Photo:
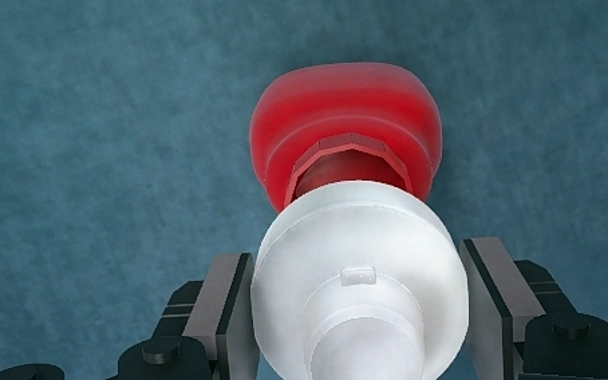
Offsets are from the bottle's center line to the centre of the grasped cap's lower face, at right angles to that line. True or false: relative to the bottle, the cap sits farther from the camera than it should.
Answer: False
